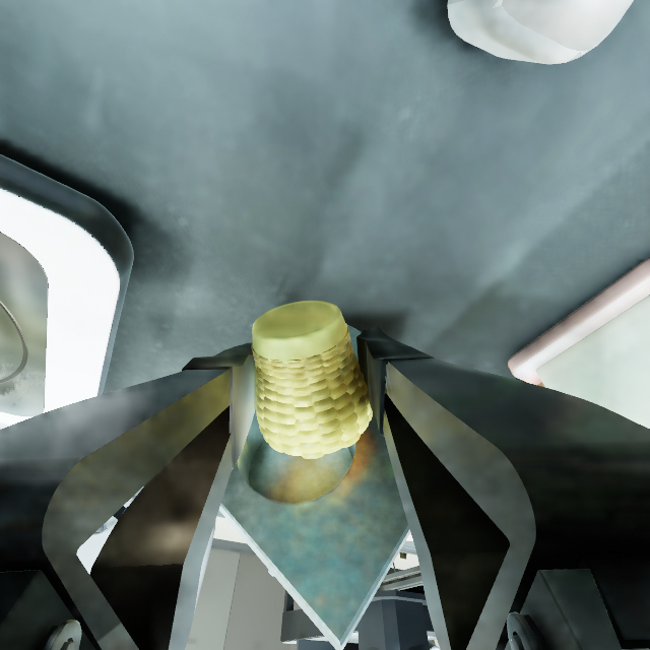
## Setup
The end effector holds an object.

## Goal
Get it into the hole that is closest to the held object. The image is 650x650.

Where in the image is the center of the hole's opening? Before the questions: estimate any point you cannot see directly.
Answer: (296, 439)

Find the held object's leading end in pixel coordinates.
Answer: (316, 415)

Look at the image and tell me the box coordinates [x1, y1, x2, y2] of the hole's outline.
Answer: [236, 390, 355, 503]

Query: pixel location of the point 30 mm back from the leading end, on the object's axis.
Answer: (300, 339)

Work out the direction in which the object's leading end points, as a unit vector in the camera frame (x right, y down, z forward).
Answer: [0.15, 0.89, 0.44]

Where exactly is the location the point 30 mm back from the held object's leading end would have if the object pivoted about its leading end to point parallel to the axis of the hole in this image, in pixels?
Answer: (312, 355)

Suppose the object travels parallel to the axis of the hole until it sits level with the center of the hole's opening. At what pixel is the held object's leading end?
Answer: (317, 424)

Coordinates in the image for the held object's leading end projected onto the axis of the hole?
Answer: (294, 430)

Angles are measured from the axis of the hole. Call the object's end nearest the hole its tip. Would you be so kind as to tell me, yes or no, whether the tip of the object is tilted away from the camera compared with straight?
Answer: No

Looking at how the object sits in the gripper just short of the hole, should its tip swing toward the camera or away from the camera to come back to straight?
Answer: Its tip should swing 17° away from the camera.

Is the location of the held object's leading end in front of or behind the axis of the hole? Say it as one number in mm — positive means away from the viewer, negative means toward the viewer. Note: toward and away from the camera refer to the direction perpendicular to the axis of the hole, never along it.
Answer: 4

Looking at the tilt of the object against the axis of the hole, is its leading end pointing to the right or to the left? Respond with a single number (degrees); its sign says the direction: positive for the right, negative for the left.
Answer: 5

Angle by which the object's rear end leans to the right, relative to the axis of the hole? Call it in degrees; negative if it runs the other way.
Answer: -5

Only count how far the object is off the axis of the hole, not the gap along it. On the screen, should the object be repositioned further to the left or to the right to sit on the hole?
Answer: It should be repositioned further to the left.

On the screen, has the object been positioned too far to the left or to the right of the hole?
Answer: It has been positioned too far to the right.
